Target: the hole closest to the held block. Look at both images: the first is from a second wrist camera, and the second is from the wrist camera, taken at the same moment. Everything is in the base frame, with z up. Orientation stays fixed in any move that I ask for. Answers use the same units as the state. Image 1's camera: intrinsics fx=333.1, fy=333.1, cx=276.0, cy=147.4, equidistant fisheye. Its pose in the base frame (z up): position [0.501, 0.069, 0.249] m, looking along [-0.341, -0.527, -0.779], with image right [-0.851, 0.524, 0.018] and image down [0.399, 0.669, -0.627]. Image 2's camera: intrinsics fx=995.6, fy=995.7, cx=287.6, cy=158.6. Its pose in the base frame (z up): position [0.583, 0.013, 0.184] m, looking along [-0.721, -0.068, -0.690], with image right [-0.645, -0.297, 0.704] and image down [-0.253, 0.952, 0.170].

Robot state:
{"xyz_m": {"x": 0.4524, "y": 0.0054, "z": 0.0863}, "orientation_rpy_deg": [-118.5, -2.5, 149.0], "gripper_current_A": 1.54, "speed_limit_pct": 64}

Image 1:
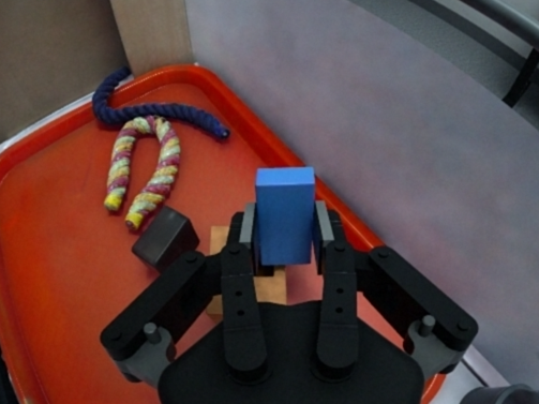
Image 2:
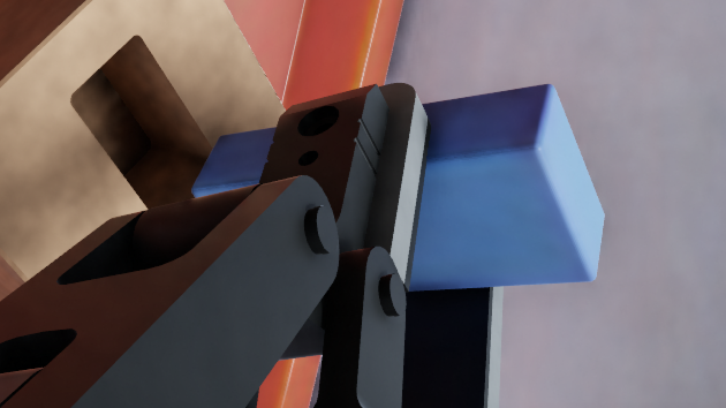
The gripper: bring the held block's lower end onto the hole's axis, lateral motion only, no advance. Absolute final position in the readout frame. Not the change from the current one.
{"x": 0.4738, "y": -0.0039, "z": 0.0863}

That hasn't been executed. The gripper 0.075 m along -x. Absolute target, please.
{"x": 0.3774, "y": 0.0054, "z": 0.0863}
